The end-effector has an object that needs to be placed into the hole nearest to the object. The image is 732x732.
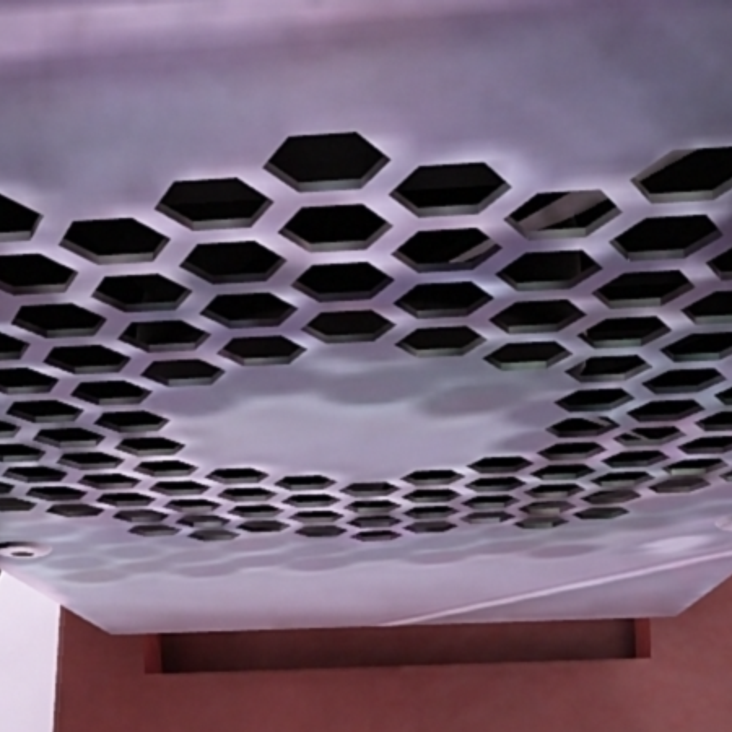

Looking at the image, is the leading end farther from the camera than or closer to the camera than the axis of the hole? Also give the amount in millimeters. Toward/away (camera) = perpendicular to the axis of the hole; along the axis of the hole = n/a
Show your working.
Leading end at (380, 420), hole at (385, 482)
Gap along the axis ≈ 27.4 mm
Pushed straight in, it lands at (386, 481)
Its miss has a component of 1.0 px farther from the camera
Scale that way ≈ 5.36 px/mm
Offset = 1.0 / 5.36 = 0.2 mm
Answer: 0.2 mm farther

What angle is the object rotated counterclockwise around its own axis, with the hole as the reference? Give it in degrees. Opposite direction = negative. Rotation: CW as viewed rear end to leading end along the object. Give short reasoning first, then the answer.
Across its leading end, its midline runs from (116, 432) to (654, 408)
Matched to the hole, that would run from (116, 433) to (654, 407)
So it's rolled about 0°
Answer: 0

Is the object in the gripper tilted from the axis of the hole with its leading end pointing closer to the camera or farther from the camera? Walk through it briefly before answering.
If it were straight, the object would be seen about 23° from end-on
It's seen about 18° from end-on
Its rear end leans 23 - 18 = 5° closer to the camera, so its leading end points farther from the camera
Answer: Farther
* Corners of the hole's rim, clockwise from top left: (151, 329), (614, 303), (655, 657), (140, 674)
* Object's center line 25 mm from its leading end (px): (375, 364)
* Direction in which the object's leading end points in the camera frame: [0.09, 0.27, 0.96]
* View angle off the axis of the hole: 20°
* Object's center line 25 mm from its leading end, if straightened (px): (373, 349)
